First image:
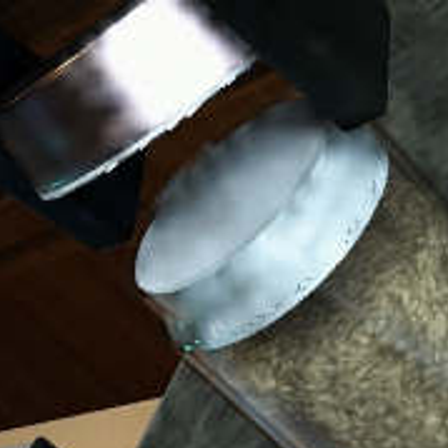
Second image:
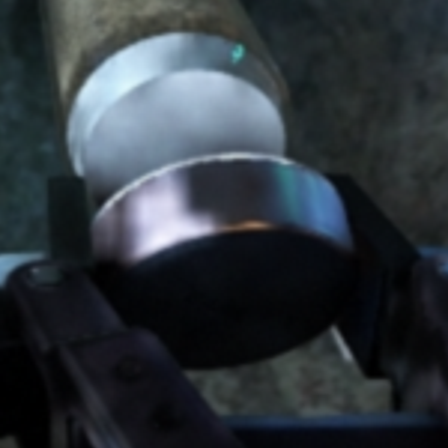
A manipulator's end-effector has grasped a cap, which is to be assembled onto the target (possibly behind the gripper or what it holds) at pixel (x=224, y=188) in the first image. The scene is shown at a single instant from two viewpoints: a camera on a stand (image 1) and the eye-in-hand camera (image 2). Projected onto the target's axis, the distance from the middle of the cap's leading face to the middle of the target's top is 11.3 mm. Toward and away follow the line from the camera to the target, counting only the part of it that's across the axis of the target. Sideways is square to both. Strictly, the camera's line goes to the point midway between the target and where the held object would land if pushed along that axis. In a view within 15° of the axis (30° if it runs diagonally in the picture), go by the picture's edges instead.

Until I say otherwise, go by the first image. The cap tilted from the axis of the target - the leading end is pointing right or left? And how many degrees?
8° left
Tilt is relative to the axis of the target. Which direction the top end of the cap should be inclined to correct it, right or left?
It should be inclined to the left.
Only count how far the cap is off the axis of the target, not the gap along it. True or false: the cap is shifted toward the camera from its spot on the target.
False
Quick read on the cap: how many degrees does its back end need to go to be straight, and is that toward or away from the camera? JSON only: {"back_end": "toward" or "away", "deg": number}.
{"back_end": "toward", "deg": 11}
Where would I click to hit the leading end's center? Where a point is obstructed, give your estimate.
(169, 106)
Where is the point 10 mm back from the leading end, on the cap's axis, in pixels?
(127, 47)
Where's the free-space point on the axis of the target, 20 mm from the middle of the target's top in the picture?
(126, 86)
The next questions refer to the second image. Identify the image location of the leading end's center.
(212, 237)
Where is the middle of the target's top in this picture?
(185, 163)
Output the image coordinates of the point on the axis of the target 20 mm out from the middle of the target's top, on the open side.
(208, 234)
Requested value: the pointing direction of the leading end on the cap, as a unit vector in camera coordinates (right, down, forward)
[-0.07, -0.76, 0.65]
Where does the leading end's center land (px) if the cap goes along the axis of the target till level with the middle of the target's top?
(199, 198)
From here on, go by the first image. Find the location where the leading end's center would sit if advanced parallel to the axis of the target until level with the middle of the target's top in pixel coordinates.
(222, 161)
